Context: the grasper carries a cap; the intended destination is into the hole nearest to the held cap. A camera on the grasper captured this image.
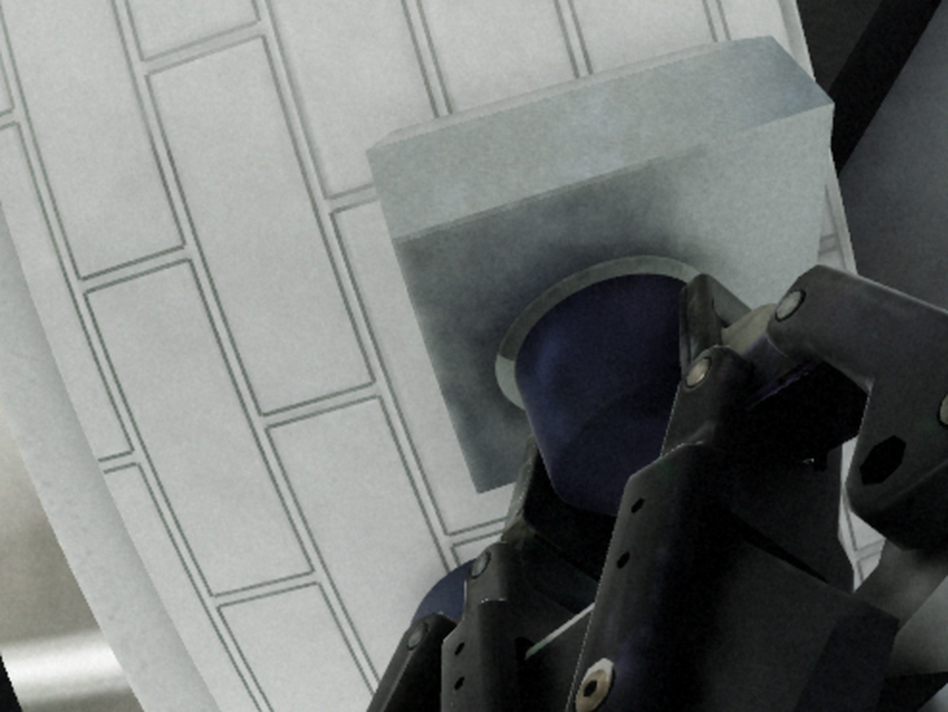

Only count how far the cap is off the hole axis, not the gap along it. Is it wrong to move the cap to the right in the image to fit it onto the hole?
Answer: Yes

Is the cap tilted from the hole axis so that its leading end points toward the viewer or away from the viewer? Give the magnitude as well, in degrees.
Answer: 3° away

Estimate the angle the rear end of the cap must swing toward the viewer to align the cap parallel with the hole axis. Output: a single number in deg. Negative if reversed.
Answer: -3

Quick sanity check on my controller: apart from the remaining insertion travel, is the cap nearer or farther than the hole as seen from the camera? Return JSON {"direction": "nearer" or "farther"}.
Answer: {"direction": "farther"}

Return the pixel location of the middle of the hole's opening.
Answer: [607, 342]

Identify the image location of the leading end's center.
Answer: [613, 348]

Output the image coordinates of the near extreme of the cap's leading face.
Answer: [582, 285]

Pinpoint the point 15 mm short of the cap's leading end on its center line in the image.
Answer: [638, 402]

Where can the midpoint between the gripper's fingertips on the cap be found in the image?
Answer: [648, 380]

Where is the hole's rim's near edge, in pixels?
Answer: [573, 274]

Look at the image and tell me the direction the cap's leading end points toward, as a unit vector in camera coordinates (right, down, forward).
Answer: [-0.32, -0.58, 0.75]

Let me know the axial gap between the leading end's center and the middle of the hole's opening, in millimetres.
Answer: 1.3

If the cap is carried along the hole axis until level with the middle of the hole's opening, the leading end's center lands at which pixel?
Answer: [611, 343]

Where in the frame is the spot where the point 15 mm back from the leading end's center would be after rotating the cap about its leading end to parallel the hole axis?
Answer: [641, 403]

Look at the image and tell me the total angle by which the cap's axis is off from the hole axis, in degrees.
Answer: 3
